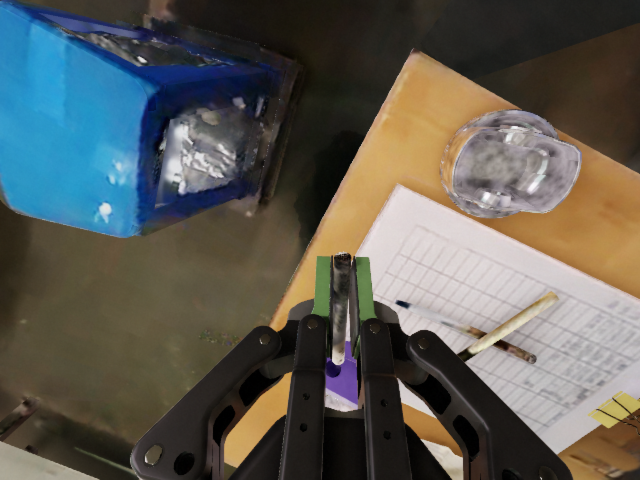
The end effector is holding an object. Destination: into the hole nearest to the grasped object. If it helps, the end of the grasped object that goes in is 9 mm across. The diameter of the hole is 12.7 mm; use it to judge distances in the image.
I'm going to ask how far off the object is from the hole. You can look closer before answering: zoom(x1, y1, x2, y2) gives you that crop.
zoom(290, 300, 390, 400)
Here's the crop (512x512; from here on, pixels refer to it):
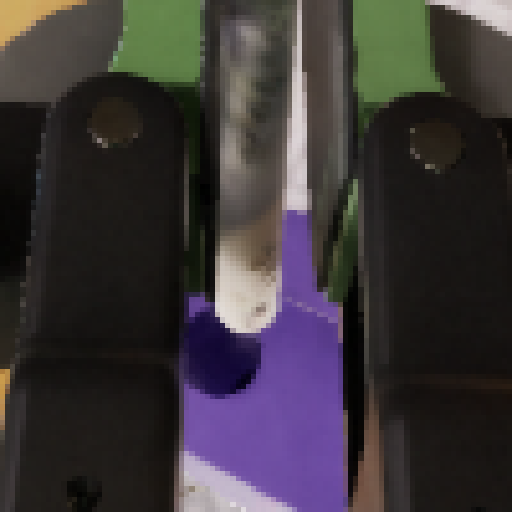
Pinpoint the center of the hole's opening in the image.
(219, 351)
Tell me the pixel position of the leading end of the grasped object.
(246, 302)
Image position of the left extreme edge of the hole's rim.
(176, 353)
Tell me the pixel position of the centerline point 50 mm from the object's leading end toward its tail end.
(254, 87)
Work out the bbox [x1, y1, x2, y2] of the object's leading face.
[214, 273, 277, 333]
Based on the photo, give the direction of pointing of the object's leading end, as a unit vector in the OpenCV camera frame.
[0.02, 0.77, 0.64]
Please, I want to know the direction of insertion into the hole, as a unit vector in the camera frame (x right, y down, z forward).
[0.23, 0.58, 0.78]
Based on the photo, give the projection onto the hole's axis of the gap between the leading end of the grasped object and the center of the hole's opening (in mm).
12 mm
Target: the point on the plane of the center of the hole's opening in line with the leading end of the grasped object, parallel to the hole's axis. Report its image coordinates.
(261, 325)
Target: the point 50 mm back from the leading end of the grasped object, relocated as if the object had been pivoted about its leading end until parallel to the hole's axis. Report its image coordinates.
(166, 187)
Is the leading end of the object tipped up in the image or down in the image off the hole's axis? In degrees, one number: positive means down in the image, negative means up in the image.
14
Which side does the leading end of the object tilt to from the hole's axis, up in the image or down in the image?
down
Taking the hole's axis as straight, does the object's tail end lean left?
no
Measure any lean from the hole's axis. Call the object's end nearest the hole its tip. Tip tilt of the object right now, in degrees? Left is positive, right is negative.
+12°
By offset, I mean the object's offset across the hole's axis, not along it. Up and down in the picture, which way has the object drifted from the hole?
Up
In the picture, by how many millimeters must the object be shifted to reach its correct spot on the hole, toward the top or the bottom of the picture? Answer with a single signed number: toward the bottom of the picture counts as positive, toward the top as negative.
+3 mm
